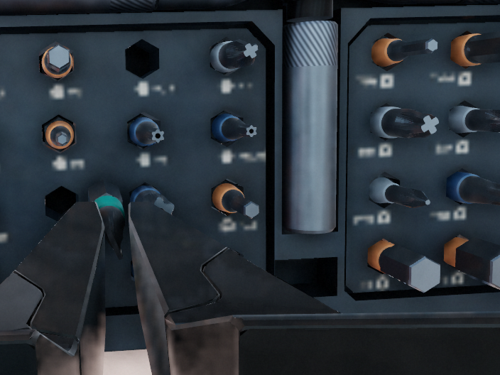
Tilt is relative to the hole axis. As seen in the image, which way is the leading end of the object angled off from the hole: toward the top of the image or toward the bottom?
top
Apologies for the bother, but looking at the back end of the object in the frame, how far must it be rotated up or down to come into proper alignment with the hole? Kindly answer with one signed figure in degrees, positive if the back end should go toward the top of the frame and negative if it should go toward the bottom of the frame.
+9.7°
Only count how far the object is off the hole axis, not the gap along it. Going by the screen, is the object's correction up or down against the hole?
The correction is down on the screen.
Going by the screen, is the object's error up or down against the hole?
The error is up on the screen.
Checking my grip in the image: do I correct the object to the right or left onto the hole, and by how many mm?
Left, 9 mm
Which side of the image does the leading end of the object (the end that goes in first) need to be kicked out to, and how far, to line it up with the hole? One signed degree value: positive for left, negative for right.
1.6°
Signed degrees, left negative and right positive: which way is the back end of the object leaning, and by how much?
-1.6°
